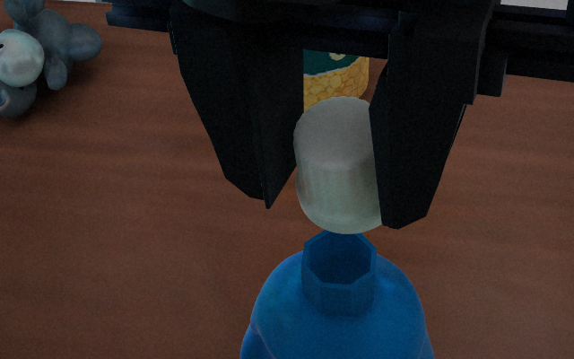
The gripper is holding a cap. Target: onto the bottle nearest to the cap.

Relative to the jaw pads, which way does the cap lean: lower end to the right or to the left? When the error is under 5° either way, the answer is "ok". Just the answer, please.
ok
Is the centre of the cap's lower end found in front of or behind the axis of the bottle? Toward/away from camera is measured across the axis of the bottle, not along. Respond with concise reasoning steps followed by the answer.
Lower end at (350, 189), bottle at (339, 257)
Gap along the axis ≈ 20.1 mm
Pushed straight on, it lands at (350, 240)
Its miss has a component of 17.0 px away from the viewer
Scale that way ≈ 3.03 px/mm
Offset = 17.0 / 3.03 = 5.6 mm
Answer: Behind
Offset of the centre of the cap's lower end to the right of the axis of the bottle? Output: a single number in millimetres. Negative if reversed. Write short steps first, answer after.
Lower end at (350, 189), bottle at (339, 257)
Gap along the axis ≈ 20.1 mm
Pushed straight on, it lands at (350, 240)
Its miss has a component of 10.5 px to the right
Scale that way ≈ 3.81 px/mm
Offset = 10.5 / 3.81 = 2.8 mm
Answer: 2.8
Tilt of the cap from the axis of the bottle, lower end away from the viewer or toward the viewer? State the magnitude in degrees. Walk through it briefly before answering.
Lower end at (350, 189)
20 mm back along its center line: (340, 140)
If it were straight, that would be at (352, 129)
The difference has a component of 9.8 px toward the viewer
At about 3.09 px/mm, that's 9.8 / 3.09 = 3.2 mm
Its back end leans asin(3.2 / 20) = 9° that way, so its lower end points away from the viewer
Answer: 9° away
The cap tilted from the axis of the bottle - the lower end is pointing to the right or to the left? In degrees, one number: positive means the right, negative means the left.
7
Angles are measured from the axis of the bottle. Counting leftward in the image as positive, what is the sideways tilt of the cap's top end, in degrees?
7°
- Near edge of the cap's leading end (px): (351, 236)
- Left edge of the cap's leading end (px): (298, 192)
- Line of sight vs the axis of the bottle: 37°
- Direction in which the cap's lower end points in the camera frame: [0.19, 0.56, 0.81]
